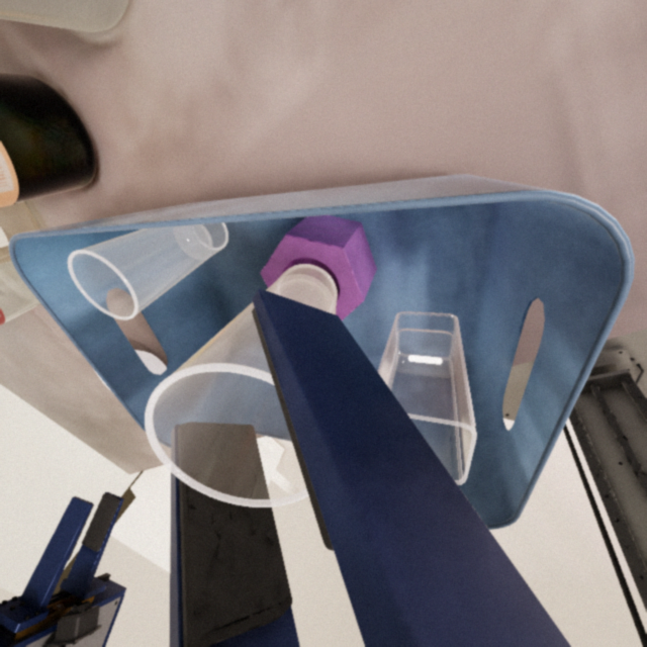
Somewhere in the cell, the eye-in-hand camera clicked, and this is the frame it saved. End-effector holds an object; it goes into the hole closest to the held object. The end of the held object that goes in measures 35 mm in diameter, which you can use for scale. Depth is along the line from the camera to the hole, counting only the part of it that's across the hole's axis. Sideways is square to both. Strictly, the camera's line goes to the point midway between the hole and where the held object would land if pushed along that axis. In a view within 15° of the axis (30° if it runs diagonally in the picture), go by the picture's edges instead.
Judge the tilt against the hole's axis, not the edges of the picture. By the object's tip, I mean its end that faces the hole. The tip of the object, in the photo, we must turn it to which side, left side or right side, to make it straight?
right
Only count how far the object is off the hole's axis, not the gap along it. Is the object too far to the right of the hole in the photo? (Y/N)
Y
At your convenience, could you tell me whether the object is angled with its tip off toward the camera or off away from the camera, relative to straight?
Away
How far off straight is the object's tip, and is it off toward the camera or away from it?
16°, away from the camera
